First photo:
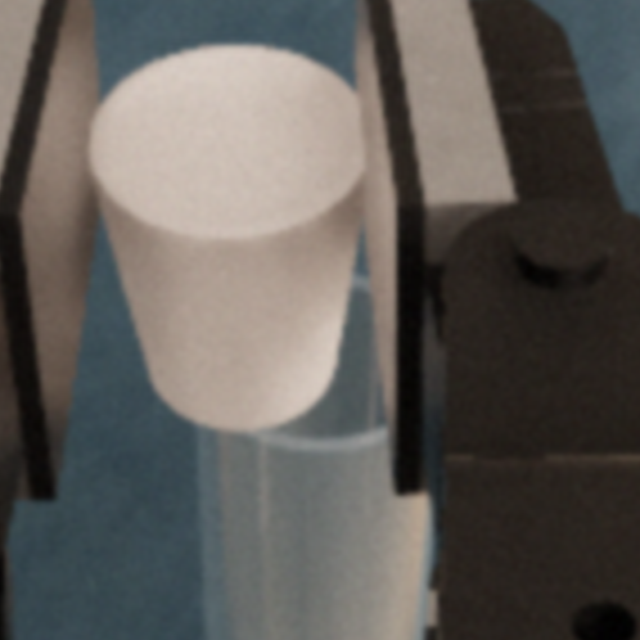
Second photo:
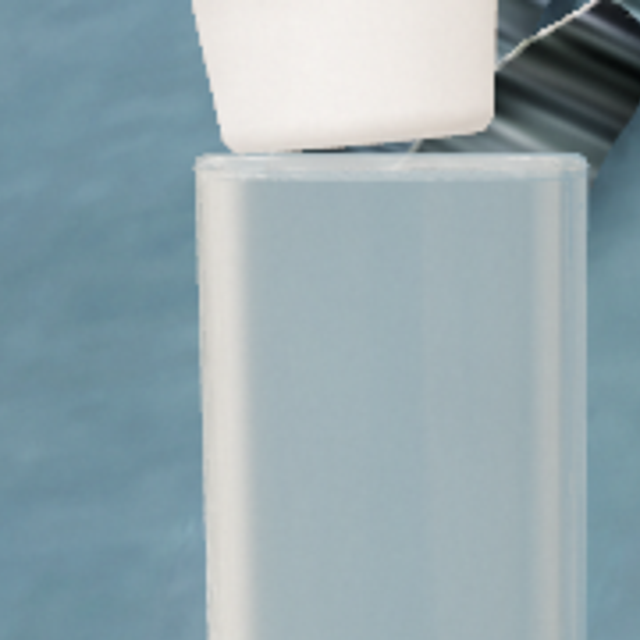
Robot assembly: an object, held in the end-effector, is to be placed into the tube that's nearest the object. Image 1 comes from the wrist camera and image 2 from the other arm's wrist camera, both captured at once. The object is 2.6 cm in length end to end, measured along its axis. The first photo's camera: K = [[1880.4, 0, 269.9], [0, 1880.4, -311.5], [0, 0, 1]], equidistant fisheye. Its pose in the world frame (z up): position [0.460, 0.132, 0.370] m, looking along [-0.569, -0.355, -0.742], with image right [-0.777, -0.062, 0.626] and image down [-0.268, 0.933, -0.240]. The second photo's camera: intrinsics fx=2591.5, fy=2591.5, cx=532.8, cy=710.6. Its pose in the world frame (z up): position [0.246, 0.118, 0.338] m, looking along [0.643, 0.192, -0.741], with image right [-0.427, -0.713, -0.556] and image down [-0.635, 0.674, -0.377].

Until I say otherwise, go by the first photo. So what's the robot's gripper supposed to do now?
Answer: Tilt the object's tail end 5 deg away from the camera, pivoting on its leading end. Shift the object 6.4 mm right and 2.0 mm away from the camera. Then guide it straight in.
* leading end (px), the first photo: (242, 363)
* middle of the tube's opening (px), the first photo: (320, 352)
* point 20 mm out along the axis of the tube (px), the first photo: (323, 168)
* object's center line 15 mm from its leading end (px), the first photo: (235, 239)
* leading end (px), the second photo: (360, 141)
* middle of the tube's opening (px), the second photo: (391, 155)
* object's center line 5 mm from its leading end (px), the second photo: (351, 50)
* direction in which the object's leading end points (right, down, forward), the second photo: [0.09, 0.98, 0.19]
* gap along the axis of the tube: 0.7 mm
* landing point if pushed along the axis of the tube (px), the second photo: (360, 154)
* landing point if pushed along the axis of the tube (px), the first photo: (242, 369)
